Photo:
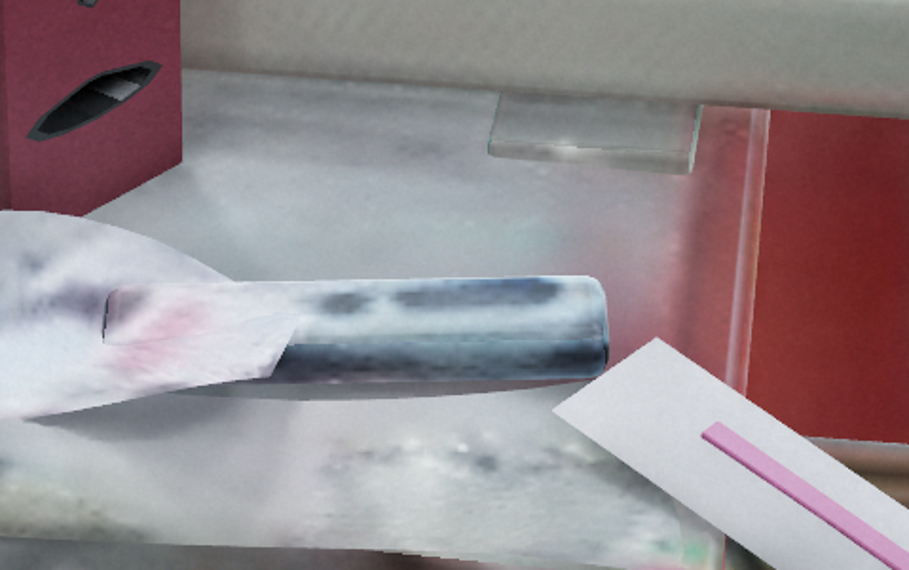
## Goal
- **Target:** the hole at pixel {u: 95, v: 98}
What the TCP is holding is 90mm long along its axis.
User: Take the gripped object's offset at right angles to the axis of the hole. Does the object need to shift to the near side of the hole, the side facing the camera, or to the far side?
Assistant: near

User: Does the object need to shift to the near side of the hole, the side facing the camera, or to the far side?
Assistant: near

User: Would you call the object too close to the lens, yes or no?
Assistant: No

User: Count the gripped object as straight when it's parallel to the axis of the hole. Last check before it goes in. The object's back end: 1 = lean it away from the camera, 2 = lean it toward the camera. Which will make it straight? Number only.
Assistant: 2

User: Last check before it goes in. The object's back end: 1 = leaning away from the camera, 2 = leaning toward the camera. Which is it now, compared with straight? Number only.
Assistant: 1

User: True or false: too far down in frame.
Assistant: True

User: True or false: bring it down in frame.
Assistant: False

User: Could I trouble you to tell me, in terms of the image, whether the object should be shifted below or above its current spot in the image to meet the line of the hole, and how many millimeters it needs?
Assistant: Above, 10.6 mm

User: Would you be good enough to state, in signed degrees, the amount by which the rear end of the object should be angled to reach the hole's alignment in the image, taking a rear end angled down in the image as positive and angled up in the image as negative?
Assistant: -12°
